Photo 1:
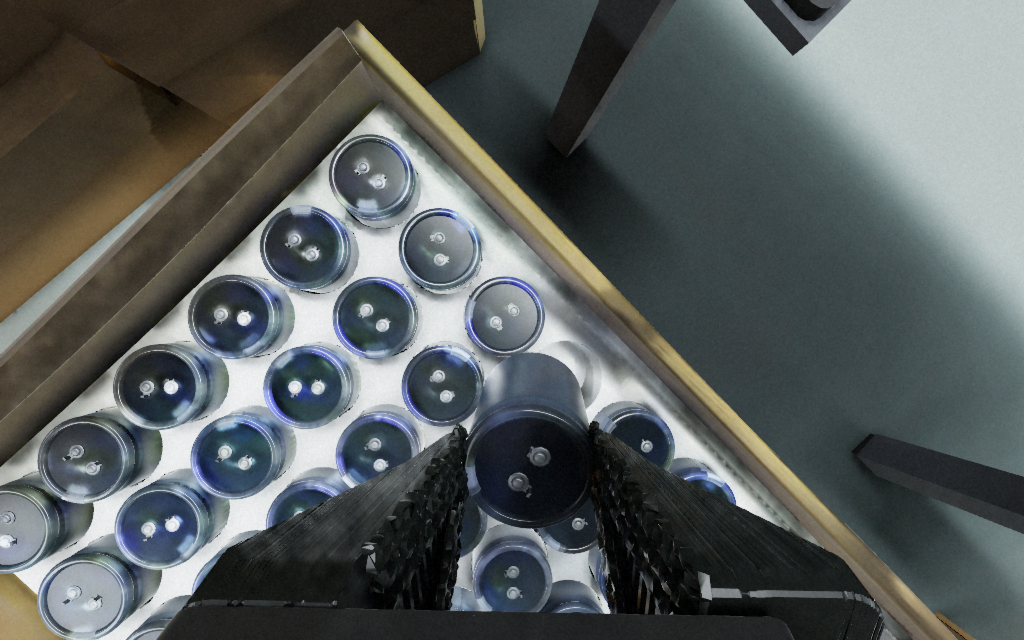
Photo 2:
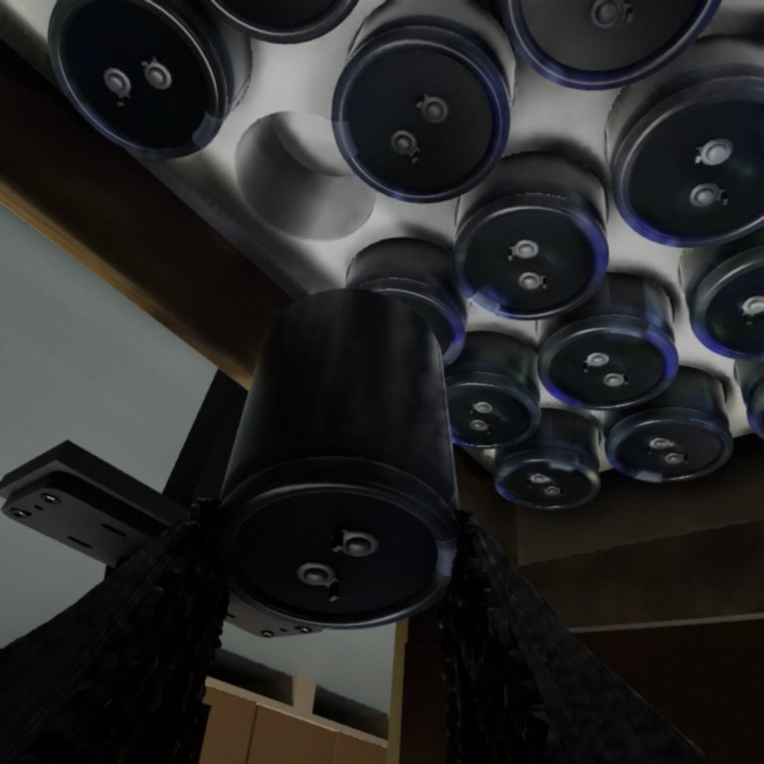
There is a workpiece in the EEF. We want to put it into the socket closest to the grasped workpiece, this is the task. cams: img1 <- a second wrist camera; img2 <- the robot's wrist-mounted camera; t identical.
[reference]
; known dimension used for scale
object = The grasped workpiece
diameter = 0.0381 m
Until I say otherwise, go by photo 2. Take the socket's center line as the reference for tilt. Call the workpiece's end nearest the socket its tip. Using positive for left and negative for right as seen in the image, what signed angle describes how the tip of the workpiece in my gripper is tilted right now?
4.8°
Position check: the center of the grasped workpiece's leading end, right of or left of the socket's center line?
Right
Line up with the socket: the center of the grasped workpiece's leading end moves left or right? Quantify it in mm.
Left, 24.9 mm
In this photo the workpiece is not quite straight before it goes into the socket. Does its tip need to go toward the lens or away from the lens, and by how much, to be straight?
Toward the lens, 14.7°
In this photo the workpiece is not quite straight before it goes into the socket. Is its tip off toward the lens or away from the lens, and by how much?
Away from the lens, 14.7°
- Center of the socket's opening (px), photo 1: (564, 378)
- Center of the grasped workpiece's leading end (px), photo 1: (531, 398)
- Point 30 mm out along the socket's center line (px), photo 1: (578, 387)
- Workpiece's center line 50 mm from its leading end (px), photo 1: (528, 471)
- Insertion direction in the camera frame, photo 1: [-0.09, -0.01, 1.00]
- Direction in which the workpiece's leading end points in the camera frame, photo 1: [0.06, -0.24, 0.97]
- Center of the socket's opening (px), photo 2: (304, 182)
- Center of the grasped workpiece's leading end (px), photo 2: (351, 364)
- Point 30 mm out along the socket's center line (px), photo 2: (274, 251)
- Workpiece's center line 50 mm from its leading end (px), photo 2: (336, 564)
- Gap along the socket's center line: 59.9 mm
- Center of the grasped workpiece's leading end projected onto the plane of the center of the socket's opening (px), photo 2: (395, 200)
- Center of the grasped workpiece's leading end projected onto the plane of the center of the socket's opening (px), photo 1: (516, 377)
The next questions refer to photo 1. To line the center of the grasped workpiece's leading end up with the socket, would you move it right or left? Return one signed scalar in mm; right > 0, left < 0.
25.4
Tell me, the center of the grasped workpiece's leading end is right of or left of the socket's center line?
Left
